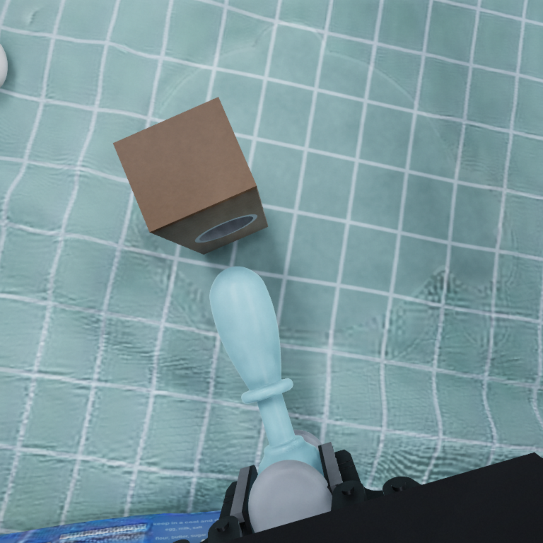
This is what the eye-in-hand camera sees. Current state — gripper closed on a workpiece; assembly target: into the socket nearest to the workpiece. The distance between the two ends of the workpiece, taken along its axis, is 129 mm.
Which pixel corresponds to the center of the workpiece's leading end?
(230, 268)
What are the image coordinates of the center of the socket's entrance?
(226, 228)
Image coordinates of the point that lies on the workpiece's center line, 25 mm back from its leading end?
(243, 312)
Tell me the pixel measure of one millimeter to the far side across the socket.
0.4
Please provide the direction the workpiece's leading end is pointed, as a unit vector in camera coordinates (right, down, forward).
[-0.30, -0.93, 0.22]
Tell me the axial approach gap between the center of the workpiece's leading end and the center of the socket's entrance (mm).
22.5
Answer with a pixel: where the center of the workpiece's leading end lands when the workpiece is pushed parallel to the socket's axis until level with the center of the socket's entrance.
(214, 230)
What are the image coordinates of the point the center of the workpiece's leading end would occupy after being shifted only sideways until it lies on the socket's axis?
(241, 265)
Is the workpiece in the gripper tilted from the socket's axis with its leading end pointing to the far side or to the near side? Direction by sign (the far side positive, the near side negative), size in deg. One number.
9
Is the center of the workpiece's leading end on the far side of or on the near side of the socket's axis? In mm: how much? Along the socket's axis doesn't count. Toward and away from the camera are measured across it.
Hard to tell from this view: probably between 13.0 mm to the near side and 1.0 mm to the near side. I'd look again from closer, or from another side.
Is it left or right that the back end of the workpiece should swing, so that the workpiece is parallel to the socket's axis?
right
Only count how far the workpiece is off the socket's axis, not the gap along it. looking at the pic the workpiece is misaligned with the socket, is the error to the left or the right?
to the left
